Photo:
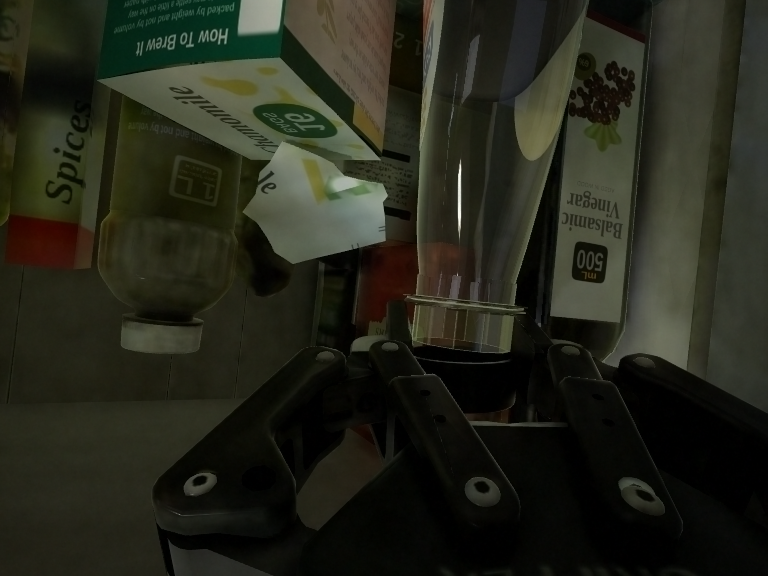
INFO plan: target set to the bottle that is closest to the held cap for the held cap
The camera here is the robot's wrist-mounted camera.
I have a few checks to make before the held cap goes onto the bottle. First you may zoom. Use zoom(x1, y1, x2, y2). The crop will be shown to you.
zoom(380, 290, 550, 460)
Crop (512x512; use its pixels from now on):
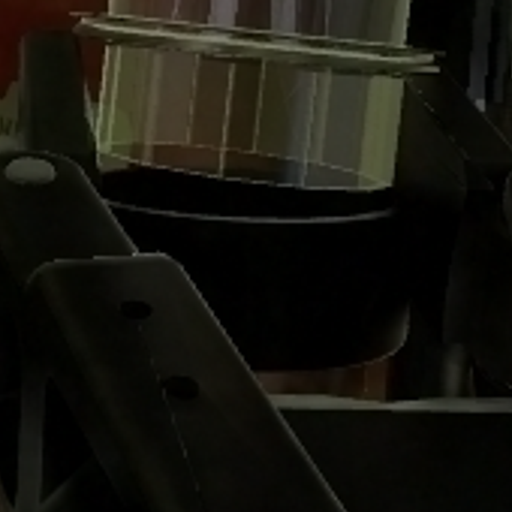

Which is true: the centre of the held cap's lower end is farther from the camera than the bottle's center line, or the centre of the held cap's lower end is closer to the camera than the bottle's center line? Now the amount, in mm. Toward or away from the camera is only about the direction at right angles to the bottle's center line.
Unclear from this view: somewhere between 4.0 mm closer and 11.0 mm farther. I'd look again from closer, or from another side.

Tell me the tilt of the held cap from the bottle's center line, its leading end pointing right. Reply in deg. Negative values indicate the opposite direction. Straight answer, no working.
-5

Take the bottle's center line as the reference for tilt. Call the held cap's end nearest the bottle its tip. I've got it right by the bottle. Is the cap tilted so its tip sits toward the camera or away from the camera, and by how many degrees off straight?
Tip toward the camera, 2°
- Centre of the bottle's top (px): x=238, y=163
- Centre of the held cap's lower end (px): x=236, y=189
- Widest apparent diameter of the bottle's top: 296 px
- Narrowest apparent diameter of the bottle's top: 30 px
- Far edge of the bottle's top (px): x=239, y=150
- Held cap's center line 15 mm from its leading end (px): x=233, y=316
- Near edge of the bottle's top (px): x=236, y=180
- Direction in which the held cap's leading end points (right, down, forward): [0.03, -1.00, -0.01]
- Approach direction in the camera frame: [0.11, -0.99, 0.01]
